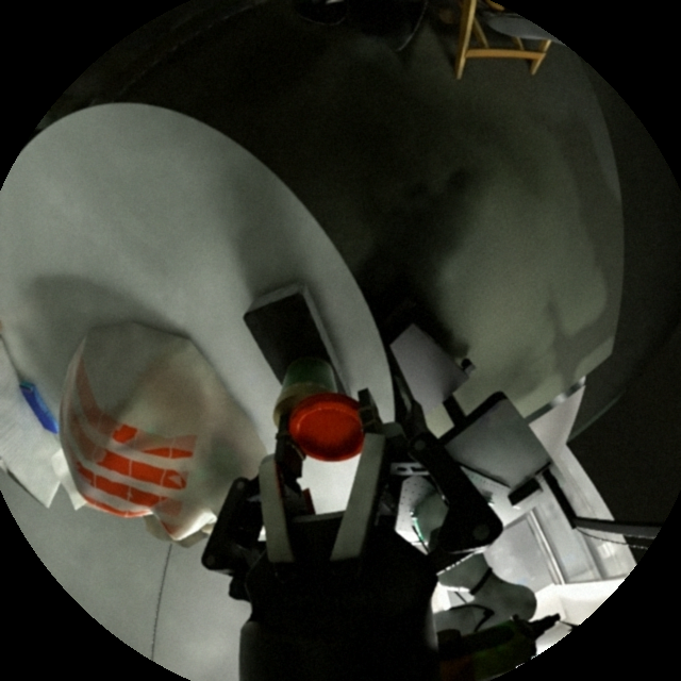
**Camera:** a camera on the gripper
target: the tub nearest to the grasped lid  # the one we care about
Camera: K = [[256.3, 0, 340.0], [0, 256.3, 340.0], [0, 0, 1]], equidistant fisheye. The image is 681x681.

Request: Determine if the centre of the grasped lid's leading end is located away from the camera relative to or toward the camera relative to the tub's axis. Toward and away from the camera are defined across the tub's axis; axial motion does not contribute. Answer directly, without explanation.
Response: toward

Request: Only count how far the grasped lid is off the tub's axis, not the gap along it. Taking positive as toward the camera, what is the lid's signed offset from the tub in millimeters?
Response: +3.6 mm

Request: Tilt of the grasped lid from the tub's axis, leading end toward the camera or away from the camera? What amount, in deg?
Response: away, 9°

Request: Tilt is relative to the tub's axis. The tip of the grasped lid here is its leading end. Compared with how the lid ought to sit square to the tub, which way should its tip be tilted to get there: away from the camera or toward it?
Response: Toward it

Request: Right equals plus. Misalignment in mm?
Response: 14.1 mm

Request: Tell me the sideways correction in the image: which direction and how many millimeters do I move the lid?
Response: Left, 14.1 mm

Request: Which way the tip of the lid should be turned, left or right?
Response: It should be turned to the left.

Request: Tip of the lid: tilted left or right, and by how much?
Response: Right by 6°
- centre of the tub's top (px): [308, 420]
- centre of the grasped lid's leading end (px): [330, 427]
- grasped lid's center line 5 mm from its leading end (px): [330, 432]
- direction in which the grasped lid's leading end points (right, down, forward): [0.03, -0.34, 0.94]
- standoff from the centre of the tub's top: 9.8 mm
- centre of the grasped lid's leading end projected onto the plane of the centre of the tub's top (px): [329, 416]
